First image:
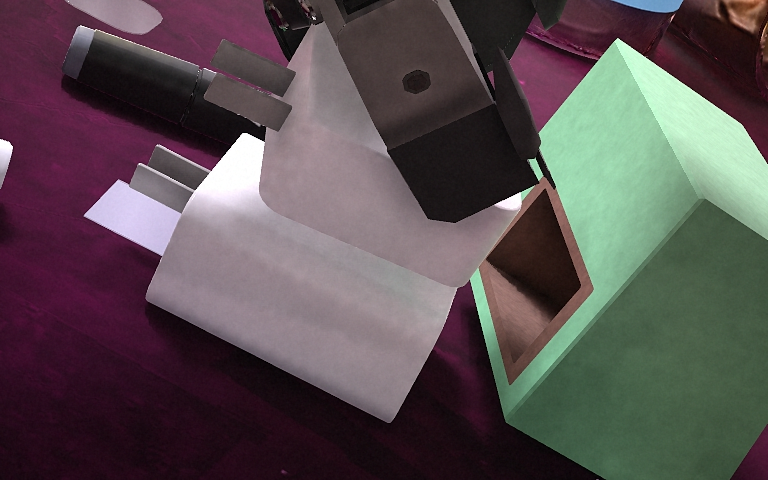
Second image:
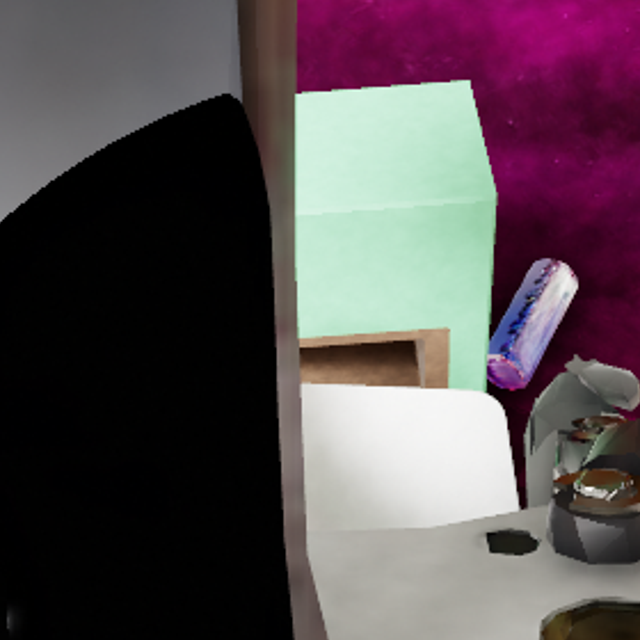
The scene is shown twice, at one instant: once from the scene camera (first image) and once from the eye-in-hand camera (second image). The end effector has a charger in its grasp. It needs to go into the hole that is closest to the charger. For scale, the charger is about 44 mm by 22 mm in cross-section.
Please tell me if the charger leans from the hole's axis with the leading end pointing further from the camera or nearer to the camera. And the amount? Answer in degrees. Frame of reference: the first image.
4 deg nearer
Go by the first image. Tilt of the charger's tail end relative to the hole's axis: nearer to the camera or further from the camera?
Further
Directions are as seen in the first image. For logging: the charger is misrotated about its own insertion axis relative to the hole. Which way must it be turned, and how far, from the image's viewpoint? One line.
counterclockwise 10 degrees
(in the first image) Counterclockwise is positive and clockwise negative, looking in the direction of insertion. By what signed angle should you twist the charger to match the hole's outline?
+10°
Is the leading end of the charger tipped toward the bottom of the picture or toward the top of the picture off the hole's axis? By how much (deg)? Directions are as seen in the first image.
8 deg up
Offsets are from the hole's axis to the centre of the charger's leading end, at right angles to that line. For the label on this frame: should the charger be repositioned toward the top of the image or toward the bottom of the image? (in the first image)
Bottom
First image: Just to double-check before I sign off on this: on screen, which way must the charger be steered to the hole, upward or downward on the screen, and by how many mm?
Downward, 9.9 mm
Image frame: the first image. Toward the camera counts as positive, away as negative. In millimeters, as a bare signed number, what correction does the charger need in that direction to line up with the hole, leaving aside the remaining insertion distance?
-14.6
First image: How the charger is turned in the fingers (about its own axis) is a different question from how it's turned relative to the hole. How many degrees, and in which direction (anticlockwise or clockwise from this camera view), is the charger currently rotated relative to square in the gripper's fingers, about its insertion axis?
11°, clockwise
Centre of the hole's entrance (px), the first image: (530, 272)
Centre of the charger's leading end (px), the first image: (491, 193)
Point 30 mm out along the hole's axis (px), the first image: (421, 205)
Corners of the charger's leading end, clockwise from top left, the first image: (513, 101), (524, 213), (467, 290), (462, 175)
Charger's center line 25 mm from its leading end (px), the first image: (384, 145)
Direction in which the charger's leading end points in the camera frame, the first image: [0.88, 0.38, 0.28]
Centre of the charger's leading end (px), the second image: (371, 420)
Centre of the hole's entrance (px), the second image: (318, 386)
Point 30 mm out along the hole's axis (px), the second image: (321, 498)
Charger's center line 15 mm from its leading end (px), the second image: (376, 490)
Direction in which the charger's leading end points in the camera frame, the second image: [-0.03, -0.82, 0.57]
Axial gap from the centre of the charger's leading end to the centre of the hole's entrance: 23.9 mm
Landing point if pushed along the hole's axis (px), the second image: (365, 332)
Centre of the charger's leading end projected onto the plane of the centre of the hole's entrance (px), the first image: (579, 248)
